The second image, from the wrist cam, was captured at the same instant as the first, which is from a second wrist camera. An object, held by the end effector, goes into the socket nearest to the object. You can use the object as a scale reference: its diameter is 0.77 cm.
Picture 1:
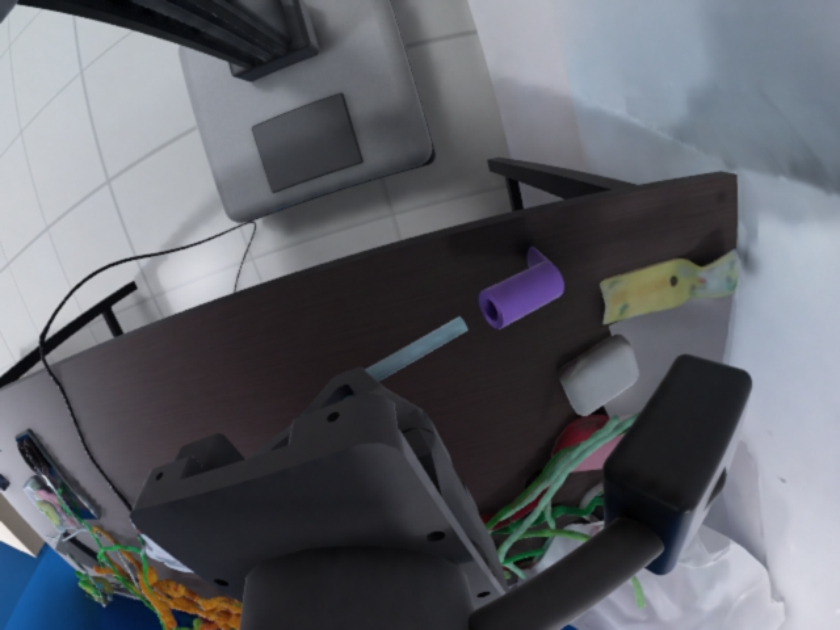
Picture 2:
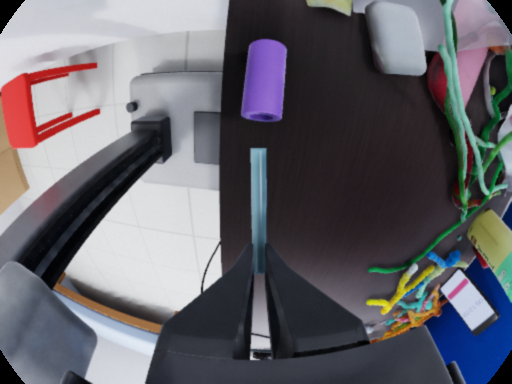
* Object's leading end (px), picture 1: (463, 323)
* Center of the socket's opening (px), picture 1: (490, 310)
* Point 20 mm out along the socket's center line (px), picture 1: (455, 327)
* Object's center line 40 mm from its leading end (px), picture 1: (387, 366)
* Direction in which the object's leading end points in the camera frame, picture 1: [0.86, -0.48, 0.19]
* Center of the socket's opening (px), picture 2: (261, 117)
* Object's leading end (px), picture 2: (258, 148)
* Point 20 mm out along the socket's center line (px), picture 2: (257, 156)
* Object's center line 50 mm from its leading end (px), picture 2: (259, 243)
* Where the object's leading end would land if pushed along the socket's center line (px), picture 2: (261, 117)
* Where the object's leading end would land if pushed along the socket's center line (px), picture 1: (490, 309)

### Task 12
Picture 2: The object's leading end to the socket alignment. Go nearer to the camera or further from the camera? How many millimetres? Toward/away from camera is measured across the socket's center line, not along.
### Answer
Nearer, 0.5 mm

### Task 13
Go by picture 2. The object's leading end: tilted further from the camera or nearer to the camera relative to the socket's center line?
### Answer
Nearer

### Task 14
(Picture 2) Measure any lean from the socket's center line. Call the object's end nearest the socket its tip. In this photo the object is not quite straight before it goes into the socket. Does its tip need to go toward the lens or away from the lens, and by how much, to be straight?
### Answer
Away from the lens, 4°

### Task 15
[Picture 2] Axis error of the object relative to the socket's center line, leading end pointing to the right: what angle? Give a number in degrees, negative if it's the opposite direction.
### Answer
-6
